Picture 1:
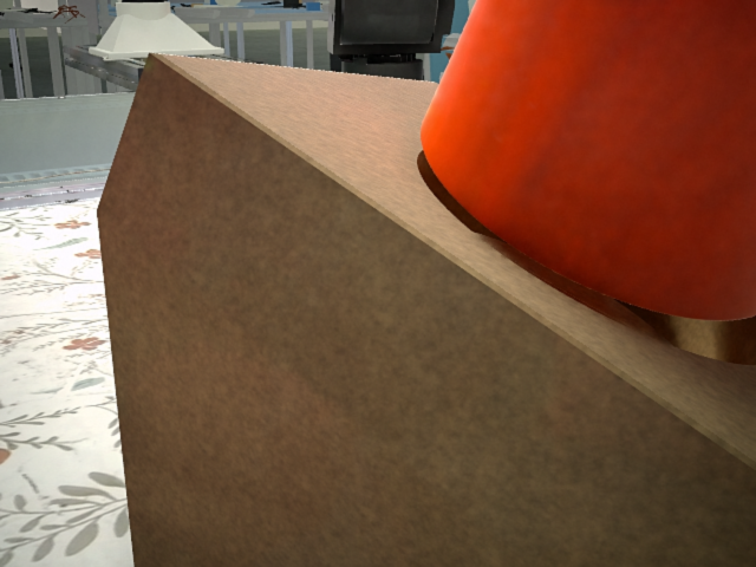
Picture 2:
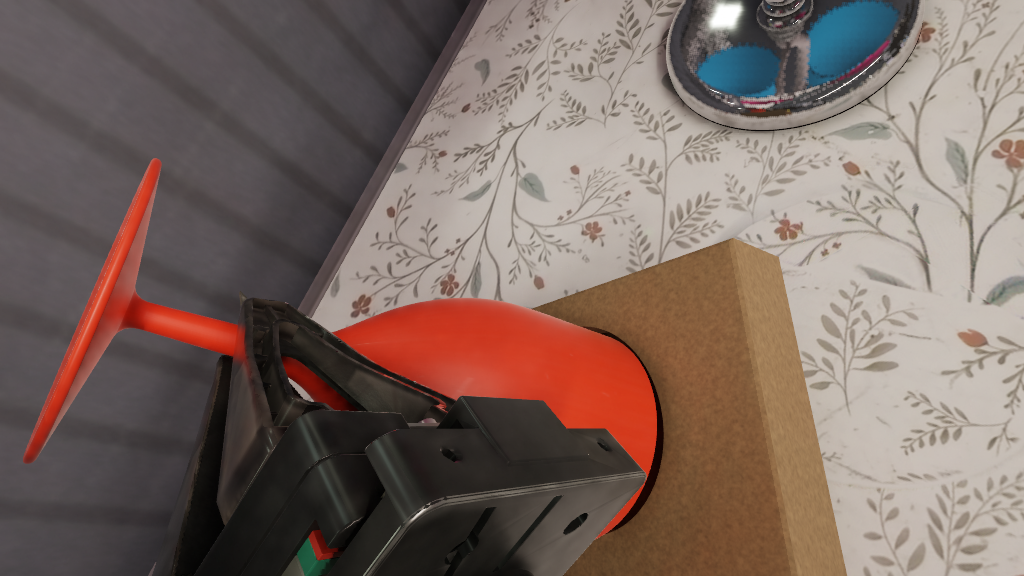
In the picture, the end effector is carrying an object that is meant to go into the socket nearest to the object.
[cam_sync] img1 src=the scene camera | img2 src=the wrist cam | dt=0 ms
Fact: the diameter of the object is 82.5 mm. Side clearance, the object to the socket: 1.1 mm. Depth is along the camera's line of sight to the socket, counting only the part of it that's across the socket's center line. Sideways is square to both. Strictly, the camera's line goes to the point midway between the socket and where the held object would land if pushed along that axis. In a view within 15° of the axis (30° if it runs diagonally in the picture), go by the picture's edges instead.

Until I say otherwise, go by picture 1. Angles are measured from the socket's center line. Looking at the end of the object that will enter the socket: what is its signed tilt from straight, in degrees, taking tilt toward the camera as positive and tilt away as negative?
-11°
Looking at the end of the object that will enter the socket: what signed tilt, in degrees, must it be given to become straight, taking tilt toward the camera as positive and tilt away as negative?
11°
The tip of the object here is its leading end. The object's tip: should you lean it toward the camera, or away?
toward
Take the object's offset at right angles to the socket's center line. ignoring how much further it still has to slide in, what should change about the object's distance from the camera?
make it closer
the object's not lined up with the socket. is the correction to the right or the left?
to the right
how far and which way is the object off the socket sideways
4.4 mm left
